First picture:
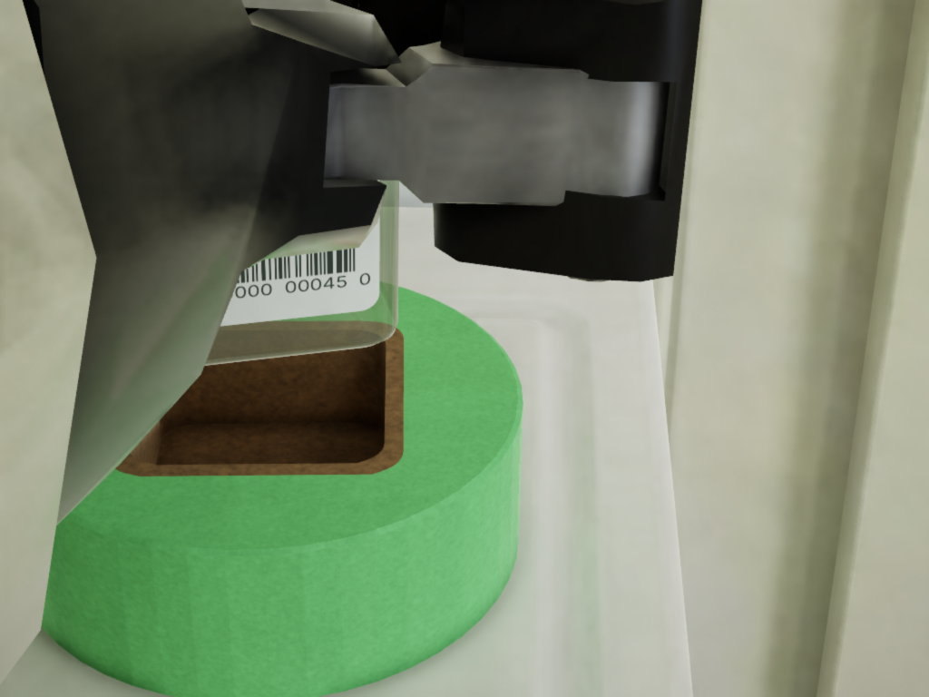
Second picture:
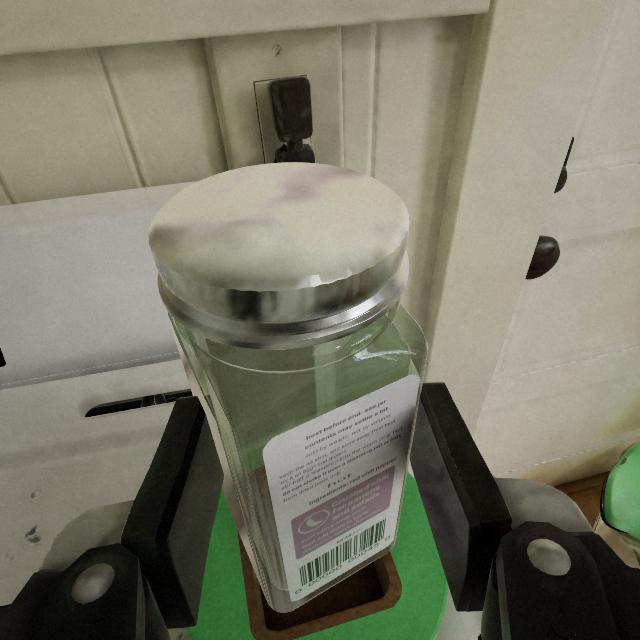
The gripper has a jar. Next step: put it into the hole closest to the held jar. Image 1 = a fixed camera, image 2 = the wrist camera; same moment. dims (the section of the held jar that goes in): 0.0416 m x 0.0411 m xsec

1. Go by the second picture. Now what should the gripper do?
Roll the jar 14° clockwise, as seen from its rear end. Then push it straight in.
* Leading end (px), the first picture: (256, 303)
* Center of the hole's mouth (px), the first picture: (263, 393)
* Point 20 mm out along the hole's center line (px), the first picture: (257, 292)
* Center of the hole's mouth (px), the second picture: (313, 545)
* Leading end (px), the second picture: (309, 521)
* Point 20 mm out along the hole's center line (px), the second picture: (309, 518)
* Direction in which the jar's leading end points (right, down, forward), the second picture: [0.03, 0.76, 0.65]
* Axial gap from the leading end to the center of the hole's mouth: 17.7 mm
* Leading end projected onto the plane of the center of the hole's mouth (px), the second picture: (312, 545)
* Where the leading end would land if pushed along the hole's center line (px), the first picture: (261, 392)
